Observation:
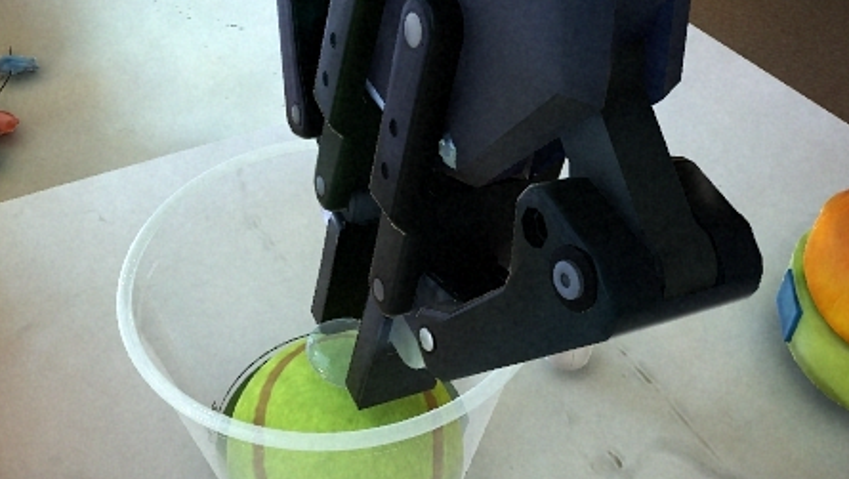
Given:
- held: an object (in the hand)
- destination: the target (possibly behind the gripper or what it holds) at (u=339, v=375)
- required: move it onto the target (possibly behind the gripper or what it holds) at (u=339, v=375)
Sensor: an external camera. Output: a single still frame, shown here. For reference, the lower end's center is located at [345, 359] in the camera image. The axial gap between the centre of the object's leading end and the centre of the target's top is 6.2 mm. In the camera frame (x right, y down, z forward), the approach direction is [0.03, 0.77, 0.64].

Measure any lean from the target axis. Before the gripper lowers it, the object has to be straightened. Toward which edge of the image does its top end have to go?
Left
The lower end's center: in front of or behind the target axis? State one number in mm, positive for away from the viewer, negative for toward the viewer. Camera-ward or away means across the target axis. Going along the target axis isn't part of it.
-0.4
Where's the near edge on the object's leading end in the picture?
[347, 392]
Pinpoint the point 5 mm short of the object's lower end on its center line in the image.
[350, 346]
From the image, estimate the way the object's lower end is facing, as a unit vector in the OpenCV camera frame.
[-0.25, 0.75, 0.61]
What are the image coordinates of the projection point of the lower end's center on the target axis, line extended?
[338, 359]
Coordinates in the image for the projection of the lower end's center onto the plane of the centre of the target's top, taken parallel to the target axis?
[346, 376]
